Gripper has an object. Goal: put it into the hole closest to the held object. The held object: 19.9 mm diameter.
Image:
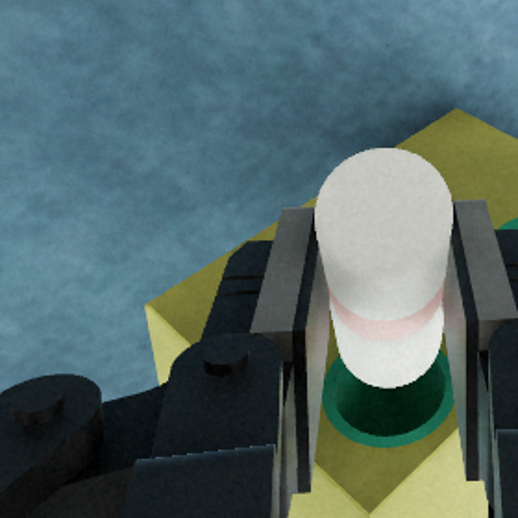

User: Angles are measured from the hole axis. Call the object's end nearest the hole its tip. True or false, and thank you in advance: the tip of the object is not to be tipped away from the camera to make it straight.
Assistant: True
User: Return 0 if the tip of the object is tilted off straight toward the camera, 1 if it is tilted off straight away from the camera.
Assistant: 1
